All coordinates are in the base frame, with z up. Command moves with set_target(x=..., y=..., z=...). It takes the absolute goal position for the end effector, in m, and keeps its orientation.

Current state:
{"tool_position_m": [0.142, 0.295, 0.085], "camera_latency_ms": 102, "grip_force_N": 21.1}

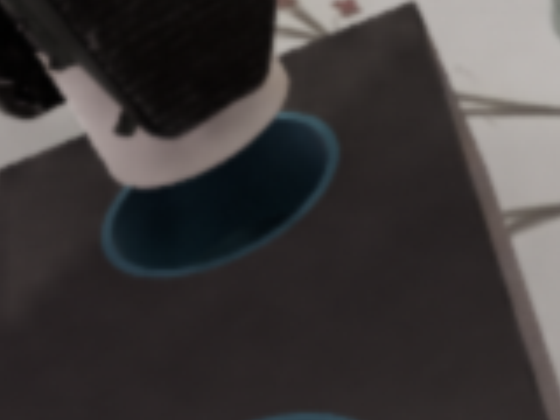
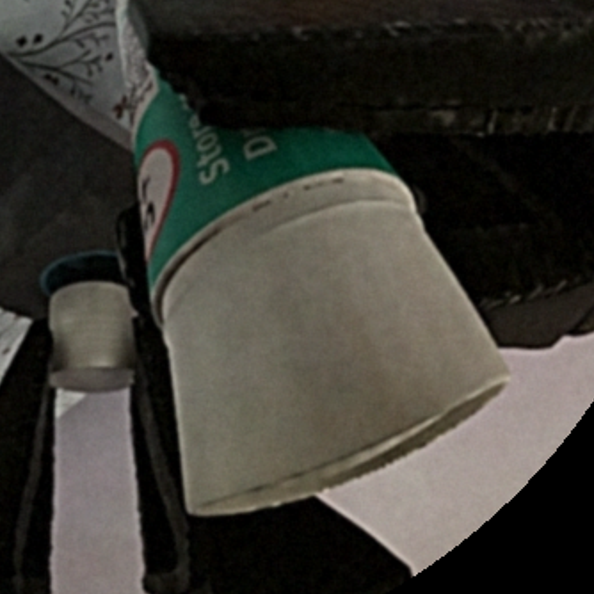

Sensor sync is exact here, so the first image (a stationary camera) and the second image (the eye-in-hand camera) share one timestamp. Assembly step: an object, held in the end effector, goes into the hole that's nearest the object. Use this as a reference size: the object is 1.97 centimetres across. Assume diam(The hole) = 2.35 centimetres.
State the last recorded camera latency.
102 ms
